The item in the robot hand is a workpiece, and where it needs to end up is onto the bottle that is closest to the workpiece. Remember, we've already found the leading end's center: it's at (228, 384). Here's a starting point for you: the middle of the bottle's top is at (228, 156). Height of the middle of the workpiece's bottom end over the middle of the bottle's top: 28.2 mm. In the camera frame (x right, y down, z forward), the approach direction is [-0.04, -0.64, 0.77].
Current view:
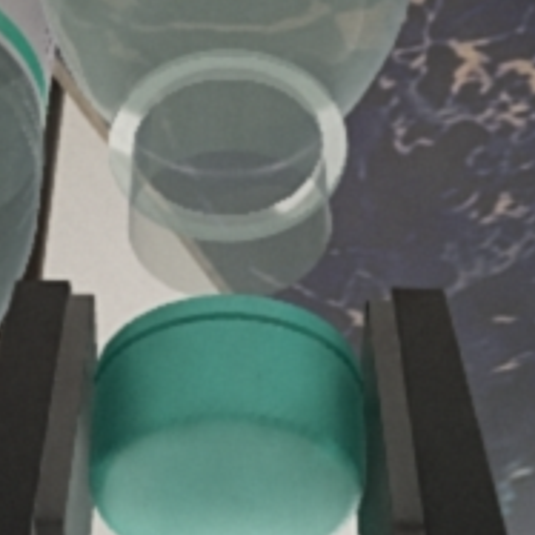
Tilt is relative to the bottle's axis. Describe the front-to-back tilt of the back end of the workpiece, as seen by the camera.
Leaning away from the camera
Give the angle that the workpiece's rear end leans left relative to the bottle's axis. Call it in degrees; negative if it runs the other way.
1
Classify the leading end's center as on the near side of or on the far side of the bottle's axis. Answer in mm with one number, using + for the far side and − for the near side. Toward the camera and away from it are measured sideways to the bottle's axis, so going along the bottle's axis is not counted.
14
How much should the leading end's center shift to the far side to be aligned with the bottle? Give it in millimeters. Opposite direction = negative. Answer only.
-14
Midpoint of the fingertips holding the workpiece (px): (228, 376)
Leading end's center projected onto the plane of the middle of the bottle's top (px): (225, 231)
